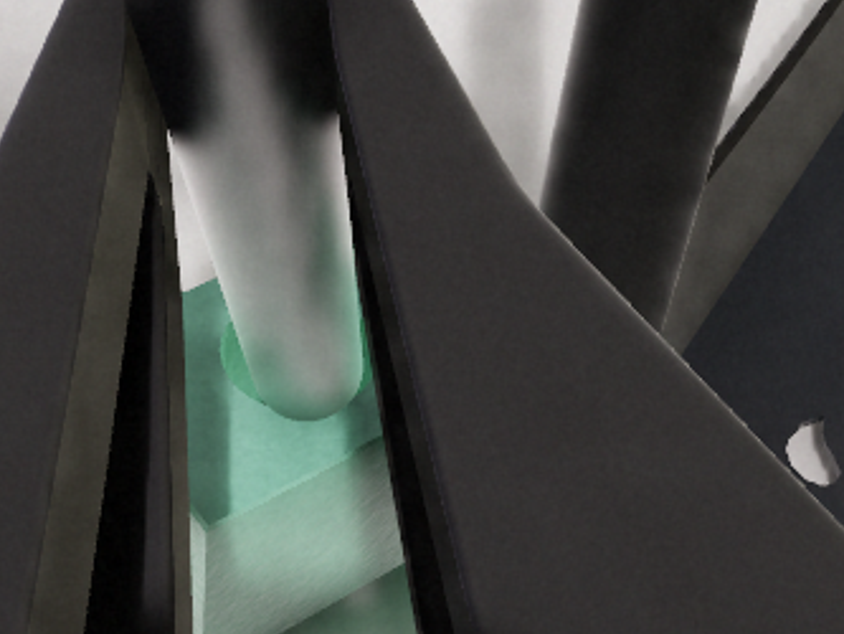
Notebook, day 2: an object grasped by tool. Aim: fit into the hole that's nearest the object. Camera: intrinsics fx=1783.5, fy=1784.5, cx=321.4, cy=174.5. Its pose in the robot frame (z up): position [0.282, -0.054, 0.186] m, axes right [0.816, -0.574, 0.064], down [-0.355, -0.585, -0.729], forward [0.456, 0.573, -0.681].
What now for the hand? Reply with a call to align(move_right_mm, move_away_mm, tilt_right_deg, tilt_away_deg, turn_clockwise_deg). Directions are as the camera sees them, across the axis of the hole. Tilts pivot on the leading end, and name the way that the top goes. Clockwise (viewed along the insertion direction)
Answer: align(-1.1, 5.6, 4, 27, 0)
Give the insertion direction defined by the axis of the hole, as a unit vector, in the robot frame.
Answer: [0.00, 0.00, -1.00]
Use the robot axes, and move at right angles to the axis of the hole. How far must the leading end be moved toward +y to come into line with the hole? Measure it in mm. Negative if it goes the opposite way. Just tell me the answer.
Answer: 5
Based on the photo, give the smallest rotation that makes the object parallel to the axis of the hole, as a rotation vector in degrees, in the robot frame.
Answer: [-18, 20, 0]
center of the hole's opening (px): [299, 350]
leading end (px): [307, 367]
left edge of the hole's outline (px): [220, 343]
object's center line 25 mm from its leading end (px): [294, 306]
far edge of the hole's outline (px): [304, 293]
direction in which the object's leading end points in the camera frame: [0.04, 0.35, 0.94]
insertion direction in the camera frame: [-0.06, 0.73, 0.68]
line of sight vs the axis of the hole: 41 degrees
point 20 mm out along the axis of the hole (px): [309, 228]
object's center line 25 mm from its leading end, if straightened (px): [321, 209]
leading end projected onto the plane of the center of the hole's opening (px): [305, 388]
